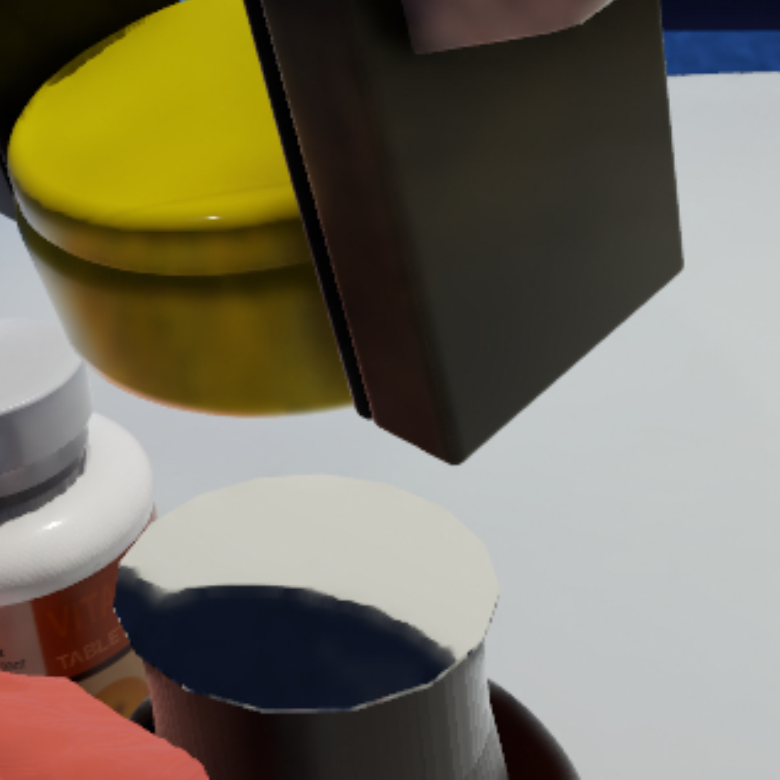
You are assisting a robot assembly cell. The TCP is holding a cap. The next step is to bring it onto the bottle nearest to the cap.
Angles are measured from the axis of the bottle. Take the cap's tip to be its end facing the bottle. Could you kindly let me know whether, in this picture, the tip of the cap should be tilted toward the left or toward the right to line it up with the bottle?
The tip should be tilted toward the left.
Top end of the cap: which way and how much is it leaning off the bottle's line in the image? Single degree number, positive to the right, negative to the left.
-6°
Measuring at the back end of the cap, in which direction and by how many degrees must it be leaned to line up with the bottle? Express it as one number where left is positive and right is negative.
-6°
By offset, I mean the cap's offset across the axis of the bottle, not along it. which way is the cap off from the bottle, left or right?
right
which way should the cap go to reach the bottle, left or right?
left
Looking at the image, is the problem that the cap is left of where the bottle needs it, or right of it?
It's right of it.
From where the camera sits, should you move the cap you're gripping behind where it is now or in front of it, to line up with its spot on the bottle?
Behind
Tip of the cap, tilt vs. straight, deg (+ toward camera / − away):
-12°
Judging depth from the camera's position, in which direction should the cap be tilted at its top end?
Away from the camera's position
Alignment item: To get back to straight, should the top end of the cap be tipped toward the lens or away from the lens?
The top end should be tipped 12° away from the lens.
